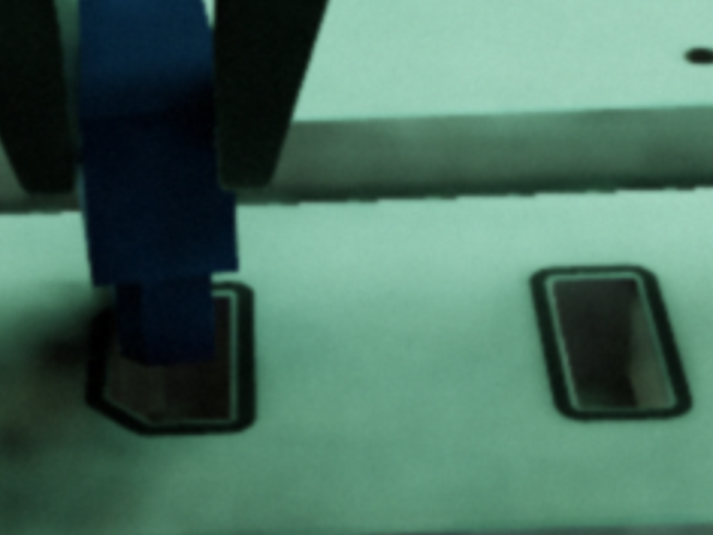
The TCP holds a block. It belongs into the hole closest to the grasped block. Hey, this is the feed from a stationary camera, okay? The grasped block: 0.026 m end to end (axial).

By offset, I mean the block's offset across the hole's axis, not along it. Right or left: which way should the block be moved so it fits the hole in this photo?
right
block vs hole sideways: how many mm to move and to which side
0.8 mm, right
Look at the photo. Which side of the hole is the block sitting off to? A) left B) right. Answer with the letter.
A
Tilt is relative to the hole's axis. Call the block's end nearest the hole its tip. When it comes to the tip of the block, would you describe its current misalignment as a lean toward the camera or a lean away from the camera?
Away
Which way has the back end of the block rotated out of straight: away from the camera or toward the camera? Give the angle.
Toward the camera, 2°
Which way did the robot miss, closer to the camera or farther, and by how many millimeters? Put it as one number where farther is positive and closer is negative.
+6.2 mm
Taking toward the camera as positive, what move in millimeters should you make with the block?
6.2 mm
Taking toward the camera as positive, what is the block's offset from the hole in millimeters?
-6.2 mm
